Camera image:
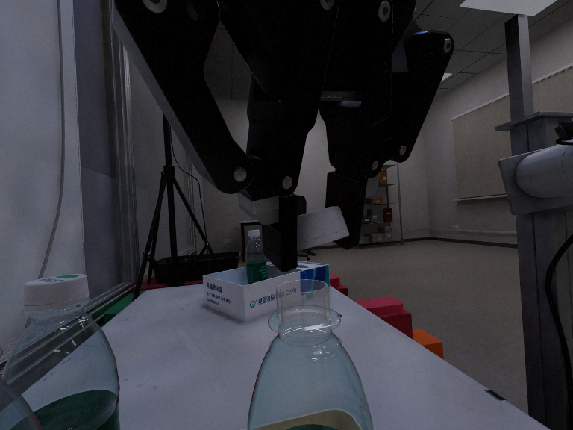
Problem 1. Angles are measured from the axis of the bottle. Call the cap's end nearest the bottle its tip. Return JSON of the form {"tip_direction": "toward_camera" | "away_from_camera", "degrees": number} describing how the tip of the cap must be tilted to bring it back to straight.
{"tip_direction": "away_from_camera", "degrees": 5}
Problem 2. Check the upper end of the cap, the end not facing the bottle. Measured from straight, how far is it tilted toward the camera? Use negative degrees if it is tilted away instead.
-5°
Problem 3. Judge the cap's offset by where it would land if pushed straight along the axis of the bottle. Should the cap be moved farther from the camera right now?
No
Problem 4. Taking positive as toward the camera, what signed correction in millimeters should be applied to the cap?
+5.6 mm
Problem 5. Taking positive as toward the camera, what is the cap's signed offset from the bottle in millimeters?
-5.6 mm
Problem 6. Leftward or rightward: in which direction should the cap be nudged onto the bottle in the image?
Leftward
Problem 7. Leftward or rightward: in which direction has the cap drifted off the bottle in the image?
Rightward
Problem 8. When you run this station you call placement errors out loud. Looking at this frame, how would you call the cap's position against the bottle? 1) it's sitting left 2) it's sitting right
2
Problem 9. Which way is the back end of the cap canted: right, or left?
It's canted left.
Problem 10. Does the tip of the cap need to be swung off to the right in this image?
No.
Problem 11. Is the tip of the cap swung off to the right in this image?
Yes.
